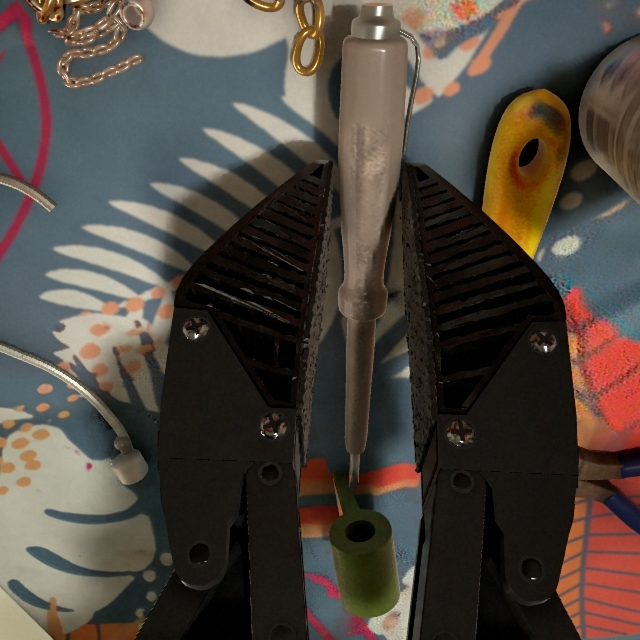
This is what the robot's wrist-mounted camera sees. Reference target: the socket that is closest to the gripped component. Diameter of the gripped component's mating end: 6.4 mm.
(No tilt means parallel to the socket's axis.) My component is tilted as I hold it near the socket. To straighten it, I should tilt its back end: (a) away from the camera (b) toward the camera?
a
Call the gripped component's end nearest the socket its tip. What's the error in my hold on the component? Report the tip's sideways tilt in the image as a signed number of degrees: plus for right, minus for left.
-9.0°
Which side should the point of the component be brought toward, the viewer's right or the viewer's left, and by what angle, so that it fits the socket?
The viewer's right, 9.0°
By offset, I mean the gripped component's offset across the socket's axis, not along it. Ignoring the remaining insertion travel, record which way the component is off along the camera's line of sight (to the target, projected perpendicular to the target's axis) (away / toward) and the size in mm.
Away, 1.7 mm
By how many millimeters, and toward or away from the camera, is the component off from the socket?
1.7 mm away from the camera.
